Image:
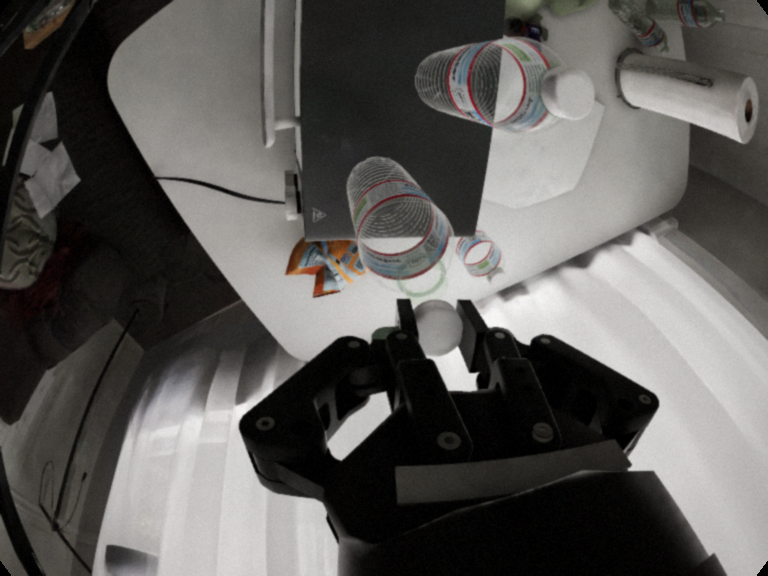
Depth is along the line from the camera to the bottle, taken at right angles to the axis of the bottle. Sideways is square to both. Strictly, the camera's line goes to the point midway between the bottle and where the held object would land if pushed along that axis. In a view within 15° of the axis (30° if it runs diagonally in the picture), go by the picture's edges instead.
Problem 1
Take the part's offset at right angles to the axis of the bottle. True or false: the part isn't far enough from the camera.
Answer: False
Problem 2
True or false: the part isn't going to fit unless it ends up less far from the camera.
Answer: True
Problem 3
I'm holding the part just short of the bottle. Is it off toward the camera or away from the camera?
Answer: It's off away from the camera.
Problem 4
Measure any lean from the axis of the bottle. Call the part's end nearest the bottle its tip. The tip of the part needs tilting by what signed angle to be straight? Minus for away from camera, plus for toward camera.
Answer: +20°
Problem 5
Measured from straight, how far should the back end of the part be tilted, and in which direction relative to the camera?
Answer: 20°, away from the camera
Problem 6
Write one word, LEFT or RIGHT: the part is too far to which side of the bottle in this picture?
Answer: LEFT
